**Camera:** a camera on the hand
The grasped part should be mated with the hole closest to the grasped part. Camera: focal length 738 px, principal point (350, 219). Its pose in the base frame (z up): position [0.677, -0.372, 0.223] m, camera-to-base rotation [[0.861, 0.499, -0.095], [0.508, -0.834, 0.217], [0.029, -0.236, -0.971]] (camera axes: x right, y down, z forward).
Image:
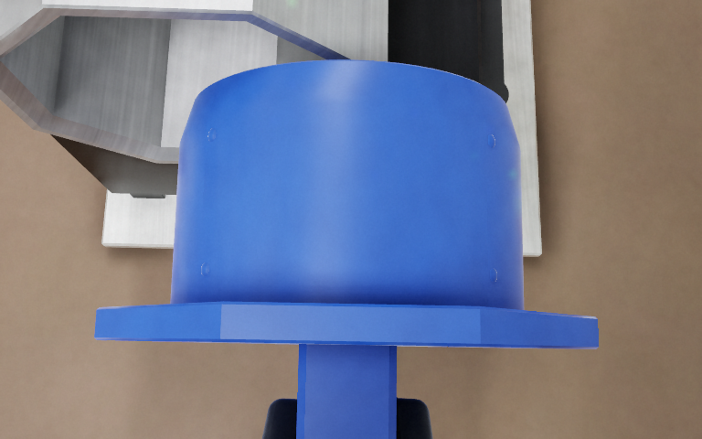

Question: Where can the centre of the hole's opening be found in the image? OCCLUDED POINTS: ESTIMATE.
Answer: (192, 106)

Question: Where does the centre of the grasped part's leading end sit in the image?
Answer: (350, 117)

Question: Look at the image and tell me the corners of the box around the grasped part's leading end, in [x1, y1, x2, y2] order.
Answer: [192, 57, 510, 157]

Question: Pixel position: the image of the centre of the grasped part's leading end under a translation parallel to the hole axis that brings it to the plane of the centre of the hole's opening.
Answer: (351, 100)

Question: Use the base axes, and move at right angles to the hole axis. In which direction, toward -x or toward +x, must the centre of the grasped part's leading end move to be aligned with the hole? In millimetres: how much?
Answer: -x, 21 mm

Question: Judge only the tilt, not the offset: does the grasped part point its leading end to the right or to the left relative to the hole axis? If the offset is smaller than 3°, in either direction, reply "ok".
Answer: ok

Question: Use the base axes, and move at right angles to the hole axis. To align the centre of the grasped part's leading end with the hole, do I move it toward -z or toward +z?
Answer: -z

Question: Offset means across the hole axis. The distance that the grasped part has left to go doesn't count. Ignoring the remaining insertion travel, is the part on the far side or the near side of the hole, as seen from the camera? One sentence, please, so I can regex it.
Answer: It is on the near side.

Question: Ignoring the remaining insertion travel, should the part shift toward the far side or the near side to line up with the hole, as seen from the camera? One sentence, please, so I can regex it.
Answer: It should shift toward the far side.

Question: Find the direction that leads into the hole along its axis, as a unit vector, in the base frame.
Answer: [-0.49, 0.87, 0.00]

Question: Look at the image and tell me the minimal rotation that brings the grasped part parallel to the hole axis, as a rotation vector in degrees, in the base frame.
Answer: [-3, -2, 0]

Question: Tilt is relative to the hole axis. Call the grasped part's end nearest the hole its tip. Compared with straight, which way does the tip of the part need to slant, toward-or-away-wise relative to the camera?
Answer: Away from the camera

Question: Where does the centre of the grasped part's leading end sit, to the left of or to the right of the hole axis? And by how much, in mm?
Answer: Right, 24 mm

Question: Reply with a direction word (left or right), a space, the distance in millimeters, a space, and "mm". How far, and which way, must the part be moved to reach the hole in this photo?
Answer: left 24 mm

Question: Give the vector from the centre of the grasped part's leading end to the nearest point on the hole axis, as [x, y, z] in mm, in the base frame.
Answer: [-21.1, -11.9, -4.1]
